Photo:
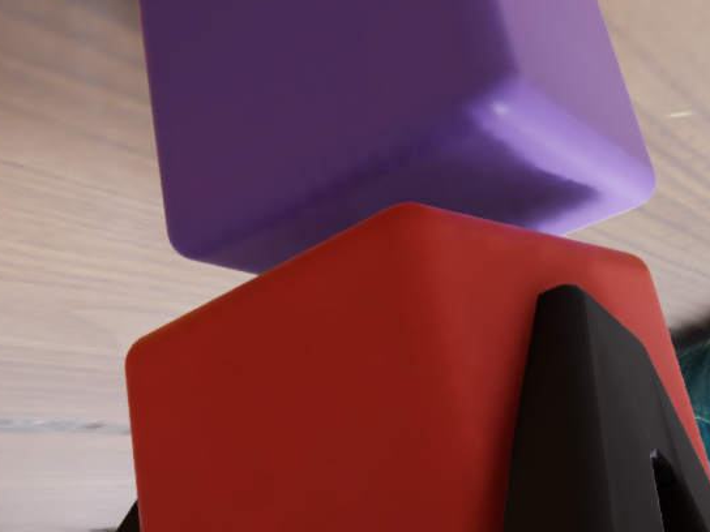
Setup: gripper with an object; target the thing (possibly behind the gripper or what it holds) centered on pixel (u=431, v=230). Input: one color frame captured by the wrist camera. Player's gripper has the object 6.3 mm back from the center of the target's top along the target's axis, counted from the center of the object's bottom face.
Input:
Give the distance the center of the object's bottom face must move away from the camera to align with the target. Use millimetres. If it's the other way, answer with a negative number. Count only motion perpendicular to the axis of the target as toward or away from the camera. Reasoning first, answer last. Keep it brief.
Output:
Leading end at (388, 293), target at (431, 230)
Gap along the axis ≈ 6.3 mm
Pushed straight on, it lands at (377, 239)
Its miss has a component of 3.5 px nearer to the camera
Scale that way ≈ 3.08 px/mm
Offset = 3.5 / 3.08 = 1.1 mm
Answer: 1.1
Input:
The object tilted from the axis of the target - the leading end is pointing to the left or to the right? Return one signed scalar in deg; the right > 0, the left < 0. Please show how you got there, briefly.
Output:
Leading end at (388, 293)
20 mm back along its center line: (427, 484)
If it were straight, that would be at (428, 483)
The difference has a component of 1.9 px to the left
At about 10.1 px/mm, that's 1.9 / 10.1 = 0.2 mm
Its back end leans asin(0.2 / 20) = 1° that way, so its leading end points to the right
Answer: 1
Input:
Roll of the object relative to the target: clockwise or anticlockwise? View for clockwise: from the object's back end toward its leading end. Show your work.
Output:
Across its leading end, its midline runs from (265, 349) to (545, 222)
Matched to the target, that would run from (245, 347) to (560, 228)
So it's rolled about 9° anticlockwise
Answer: Anticlockwise
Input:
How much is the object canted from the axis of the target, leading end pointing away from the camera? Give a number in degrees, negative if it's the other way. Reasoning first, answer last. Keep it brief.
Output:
Leading end at (388, 293)
20 mm back along its center line: (427, 484)
If it were straight, that would be at (428, 483)
The difference has a component of 0.1 px further from the camera
At about 1.01 px/mm, that's 0.1 / 1.01 = 0.1 mm
Its back end leans asin(0.1 / 20) = 0° that way
Answer: 0
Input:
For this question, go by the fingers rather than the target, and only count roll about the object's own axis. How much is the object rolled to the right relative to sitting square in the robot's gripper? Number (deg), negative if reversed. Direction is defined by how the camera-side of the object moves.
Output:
-7
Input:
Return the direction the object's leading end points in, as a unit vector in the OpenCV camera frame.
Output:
[-0.19, -0.92, 0.35]
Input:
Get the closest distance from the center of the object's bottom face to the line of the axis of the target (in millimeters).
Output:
6.1 mm
